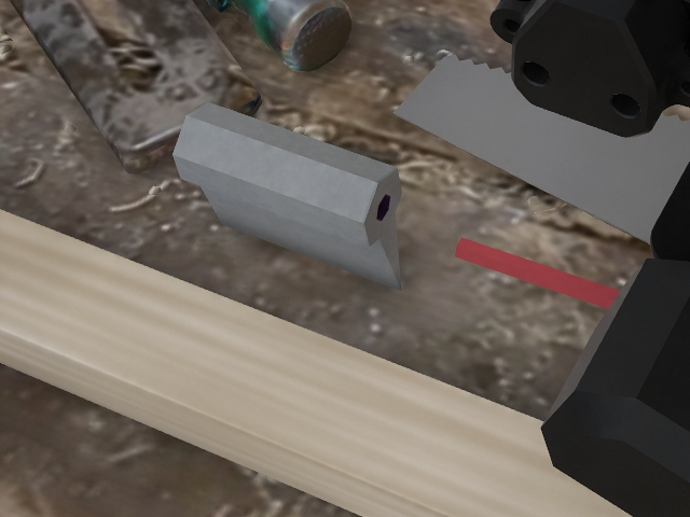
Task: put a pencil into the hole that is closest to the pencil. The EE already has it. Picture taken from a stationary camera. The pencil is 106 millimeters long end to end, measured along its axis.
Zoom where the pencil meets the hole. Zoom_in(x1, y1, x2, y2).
zoom_in(300, 90, 570, 360)
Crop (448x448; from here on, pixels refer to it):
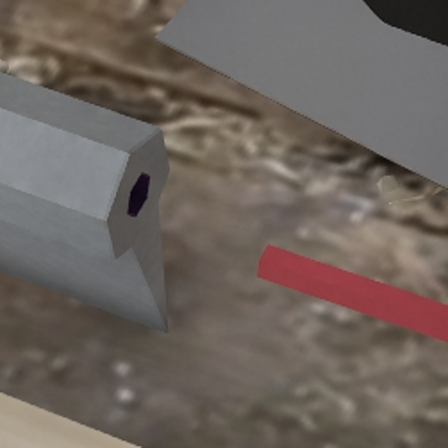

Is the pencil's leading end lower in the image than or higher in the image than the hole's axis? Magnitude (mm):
3.0 mm lower

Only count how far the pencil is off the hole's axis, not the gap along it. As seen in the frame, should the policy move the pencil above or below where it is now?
Above

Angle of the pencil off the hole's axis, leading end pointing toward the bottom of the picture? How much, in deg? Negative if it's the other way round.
1

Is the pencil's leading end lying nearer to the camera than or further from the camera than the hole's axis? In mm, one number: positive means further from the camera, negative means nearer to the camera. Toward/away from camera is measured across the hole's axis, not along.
2.7

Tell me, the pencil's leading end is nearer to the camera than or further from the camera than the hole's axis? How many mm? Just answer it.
2.7 mm further

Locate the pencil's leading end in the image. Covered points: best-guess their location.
(265, 261)

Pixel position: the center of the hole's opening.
(138, 195)

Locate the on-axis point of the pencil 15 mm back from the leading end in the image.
(355, 292)

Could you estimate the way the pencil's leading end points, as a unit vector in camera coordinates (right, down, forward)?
[-0.88, -0.31, 0.37]

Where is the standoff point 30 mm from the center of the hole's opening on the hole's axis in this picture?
(314, 257)

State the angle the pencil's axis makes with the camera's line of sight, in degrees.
71

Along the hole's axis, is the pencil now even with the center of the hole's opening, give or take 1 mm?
No

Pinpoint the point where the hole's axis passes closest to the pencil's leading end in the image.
(266, 240)

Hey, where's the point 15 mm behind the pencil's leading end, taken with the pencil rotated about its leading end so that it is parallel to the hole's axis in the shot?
(354, 293)

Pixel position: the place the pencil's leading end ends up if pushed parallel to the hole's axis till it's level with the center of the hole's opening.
(138, 215)
